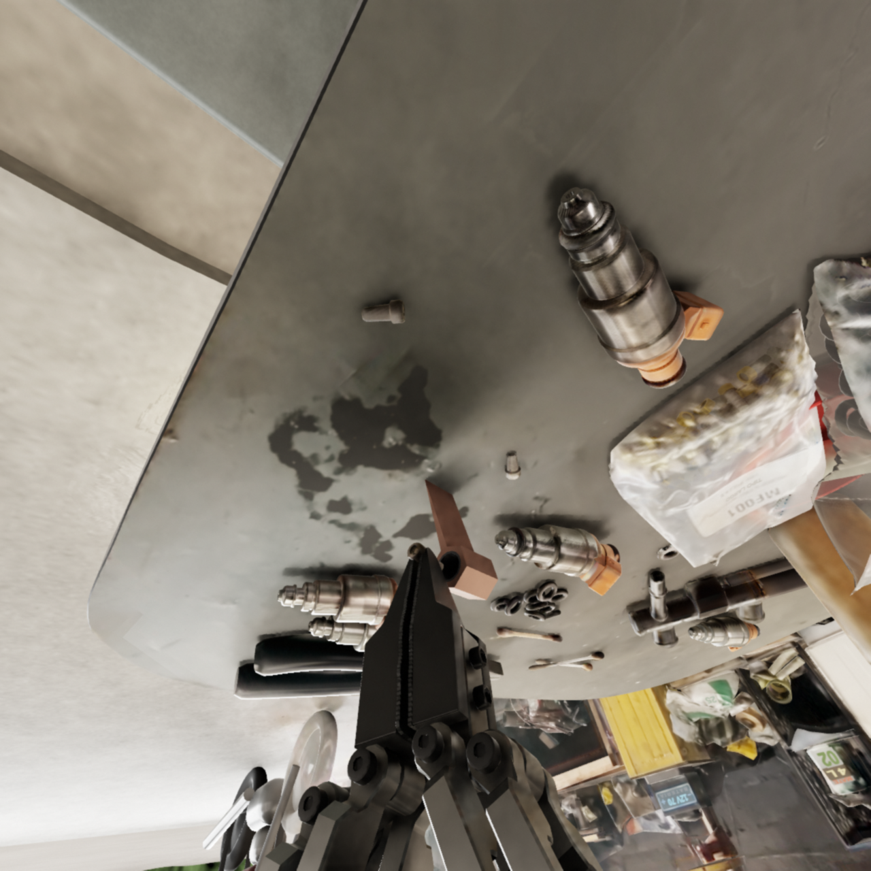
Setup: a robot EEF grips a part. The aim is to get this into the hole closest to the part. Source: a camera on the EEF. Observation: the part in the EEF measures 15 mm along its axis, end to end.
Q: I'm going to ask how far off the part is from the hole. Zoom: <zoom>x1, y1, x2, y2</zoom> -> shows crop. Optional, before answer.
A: <zoom>400, 520, 500, 620</zoom>
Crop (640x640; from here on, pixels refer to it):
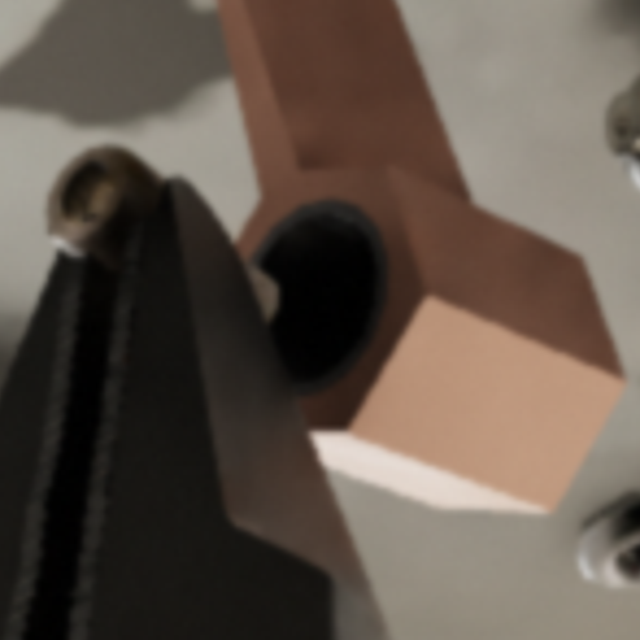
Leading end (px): (259, 311)
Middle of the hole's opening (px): (310, 297)
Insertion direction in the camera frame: [0.66, 0.45, 0.60]
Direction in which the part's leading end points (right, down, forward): [0.62, 0.58, 0.53]
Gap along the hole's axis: 2.5 mm
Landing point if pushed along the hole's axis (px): (287, 322)
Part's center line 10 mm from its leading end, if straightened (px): (137, 261)
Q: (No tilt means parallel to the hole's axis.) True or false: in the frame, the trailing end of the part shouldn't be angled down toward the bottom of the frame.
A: False
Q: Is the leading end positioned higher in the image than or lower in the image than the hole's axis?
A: Lower
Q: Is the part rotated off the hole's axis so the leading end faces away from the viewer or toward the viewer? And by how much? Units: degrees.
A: Toward, 2°
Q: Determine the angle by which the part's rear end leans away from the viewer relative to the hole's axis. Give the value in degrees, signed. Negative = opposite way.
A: 2
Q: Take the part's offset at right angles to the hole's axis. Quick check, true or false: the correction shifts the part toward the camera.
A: True
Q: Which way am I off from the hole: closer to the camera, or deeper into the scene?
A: Deeper into the scene.
